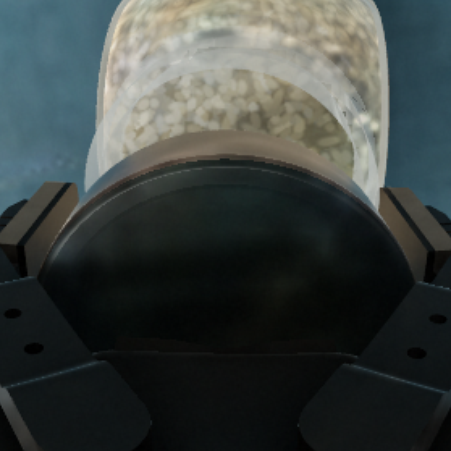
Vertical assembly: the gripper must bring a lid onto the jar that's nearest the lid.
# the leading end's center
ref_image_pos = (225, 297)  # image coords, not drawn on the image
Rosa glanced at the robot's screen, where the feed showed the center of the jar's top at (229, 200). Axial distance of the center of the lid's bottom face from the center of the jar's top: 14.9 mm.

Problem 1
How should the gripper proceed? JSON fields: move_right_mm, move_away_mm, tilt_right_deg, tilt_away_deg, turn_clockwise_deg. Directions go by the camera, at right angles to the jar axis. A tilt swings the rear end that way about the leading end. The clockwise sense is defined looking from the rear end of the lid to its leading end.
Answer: {"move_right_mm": -2.6, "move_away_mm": -13.6, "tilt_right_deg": -4, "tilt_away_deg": 7, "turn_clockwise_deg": 0}
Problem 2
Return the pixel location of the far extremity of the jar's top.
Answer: (208, 322)
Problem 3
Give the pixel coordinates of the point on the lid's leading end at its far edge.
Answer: (202, 431)
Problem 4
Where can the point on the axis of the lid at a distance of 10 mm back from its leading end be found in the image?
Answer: (226, 322)
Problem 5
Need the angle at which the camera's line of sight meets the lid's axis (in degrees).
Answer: 26
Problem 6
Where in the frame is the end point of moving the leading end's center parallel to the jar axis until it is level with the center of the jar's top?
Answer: (231, 259)
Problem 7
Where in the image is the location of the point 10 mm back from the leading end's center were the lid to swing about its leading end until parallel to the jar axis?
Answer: (220, 327)
